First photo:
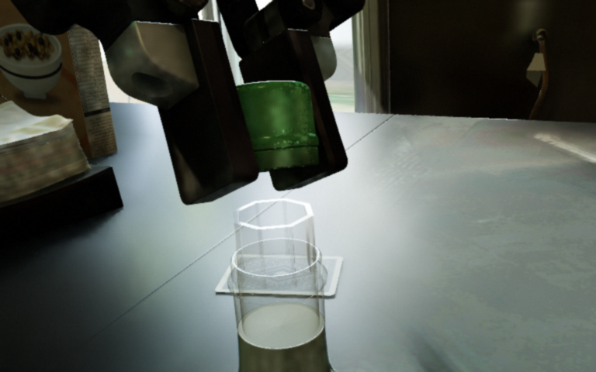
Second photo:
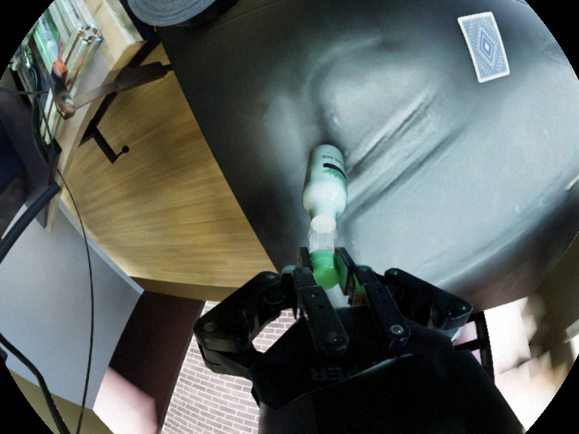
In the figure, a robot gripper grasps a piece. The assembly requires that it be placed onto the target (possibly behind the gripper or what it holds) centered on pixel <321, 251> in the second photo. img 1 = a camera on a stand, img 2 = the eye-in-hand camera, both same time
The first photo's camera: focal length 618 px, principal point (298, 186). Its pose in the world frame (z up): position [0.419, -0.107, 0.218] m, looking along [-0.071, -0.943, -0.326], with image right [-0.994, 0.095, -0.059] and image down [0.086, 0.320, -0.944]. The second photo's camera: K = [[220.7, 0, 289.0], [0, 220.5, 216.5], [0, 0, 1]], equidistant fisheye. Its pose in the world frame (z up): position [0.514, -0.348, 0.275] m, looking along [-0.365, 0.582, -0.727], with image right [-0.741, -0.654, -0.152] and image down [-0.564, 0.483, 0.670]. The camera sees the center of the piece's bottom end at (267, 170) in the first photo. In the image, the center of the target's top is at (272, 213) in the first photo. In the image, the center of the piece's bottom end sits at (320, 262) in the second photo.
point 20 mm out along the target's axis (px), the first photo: (266, 134)
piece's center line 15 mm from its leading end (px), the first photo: (260, 109)
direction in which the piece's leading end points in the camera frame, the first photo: [0.11, 0.99, 0.01]
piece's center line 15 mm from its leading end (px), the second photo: (323, 275)
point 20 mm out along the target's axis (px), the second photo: (319, 271)
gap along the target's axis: 11 mm
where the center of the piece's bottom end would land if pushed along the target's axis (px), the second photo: (321, 251)
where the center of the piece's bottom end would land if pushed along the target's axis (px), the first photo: (270, 213)
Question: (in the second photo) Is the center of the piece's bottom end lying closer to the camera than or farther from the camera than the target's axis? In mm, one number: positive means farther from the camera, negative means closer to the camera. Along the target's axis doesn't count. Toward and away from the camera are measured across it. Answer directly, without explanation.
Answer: 0
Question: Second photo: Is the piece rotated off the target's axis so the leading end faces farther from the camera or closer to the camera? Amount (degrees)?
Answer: farther, 14°
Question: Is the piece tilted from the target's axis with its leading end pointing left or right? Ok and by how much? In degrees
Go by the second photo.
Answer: left, 12°
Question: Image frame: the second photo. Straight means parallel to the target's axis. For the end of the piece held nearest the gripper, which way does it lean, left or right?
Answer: right
